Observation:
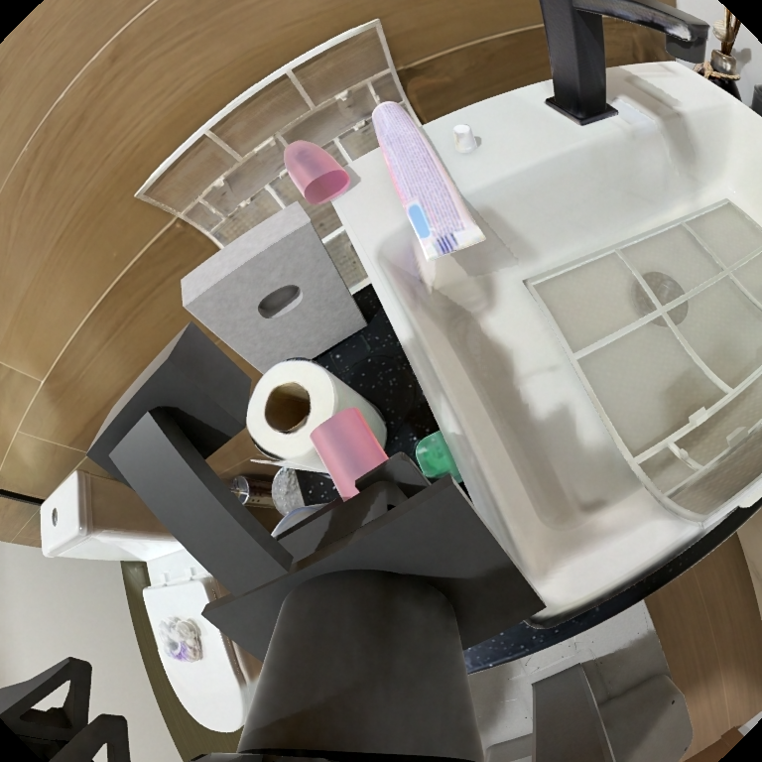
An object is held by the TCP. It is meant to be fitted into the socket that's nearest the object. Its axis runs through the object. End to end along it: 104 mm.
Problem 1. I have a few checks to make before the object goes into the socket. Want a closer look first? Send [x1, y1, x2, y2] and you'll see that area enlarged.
[110, 210, 450, 550]
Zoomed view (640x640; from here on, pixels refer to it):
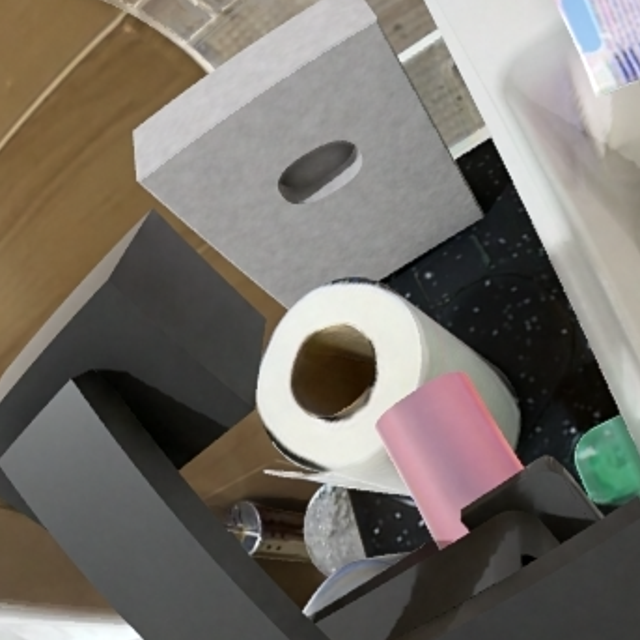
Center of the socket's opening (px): (320,173)
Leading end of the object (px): (422,404)
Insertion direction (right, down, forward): [-0.44, -0.75, 0.49]
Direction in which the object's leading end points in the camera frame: [-0.50, -0.73, 0.47]
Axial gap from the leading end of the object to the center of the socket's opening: 124.4 mm
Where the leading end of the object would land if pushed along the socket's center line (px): (317,165)
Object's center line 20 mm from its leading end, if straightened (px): (447,456)

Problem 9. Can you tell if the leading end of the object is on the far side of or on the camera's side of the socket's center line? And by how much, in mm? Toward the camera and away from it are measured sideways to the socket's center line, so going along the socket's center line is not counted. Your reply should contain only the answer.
4.9 mm to the camera's side

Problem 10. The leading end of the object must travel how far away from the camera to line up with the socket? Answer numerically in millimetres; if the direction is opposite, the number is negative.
+4.9

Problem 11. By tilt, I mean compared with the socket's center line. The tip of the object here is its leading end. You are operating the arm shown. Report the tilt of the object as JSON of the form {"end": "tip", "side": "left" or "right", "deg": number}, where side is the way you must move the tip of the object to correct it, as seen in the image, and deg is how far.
{"end": "tip", "side": "right", "deg": 3.7}
